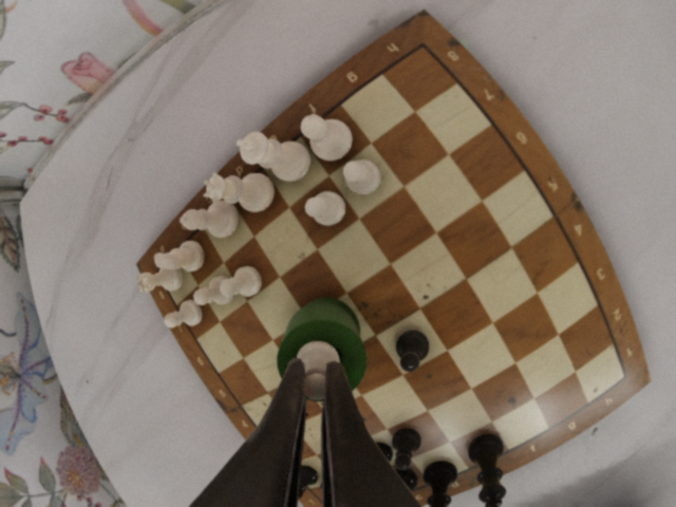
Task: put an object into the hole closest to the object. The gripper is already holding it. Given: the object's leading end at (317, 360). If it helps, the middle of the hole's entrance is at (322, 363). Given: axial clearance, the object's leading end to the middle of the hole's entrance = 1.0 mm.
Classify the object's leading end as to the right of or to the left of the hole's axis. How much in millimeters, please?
1.5 mm left
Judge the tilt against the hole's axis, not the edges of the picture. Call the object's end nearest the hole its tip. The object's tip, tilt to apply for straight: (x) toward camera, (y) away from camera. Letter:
y
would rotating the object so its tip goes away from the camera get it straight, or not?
yes
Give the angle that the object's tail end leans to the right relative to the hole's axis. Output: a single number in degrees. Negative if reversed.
-1
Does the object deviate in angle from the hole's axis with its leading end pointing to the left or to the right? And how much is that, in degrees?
1° right
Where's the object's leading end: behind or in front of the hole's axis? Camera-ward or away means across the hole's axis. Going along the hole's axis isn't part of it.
in front
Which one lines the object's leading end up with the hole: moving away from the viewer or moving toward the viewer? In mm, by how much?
1.7 mm away
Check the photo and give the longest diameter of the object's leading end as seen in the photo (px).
43
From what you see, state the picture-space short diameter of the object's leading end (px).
38
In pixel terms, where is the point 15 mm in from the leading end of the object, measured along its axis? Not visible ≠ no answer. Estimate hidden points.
(316, 379)
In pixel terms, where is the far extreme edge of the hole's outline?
(321, 383)
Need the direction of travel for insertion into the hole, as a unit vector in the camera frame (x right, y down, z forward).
[-0.05, -0.05, 1.00]
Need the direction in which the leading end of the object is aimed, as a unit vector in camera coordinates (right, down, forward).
[-0.04, -0.12, 0.99]
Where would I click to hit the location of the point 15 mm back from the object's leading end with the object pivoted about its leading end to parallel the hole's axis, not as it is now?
(317, 376)
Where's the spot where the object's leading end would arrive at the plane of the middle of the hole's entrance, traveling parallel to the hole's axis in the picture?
(317, 359)
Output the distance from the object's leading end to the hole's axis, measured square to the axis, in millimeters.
2.3
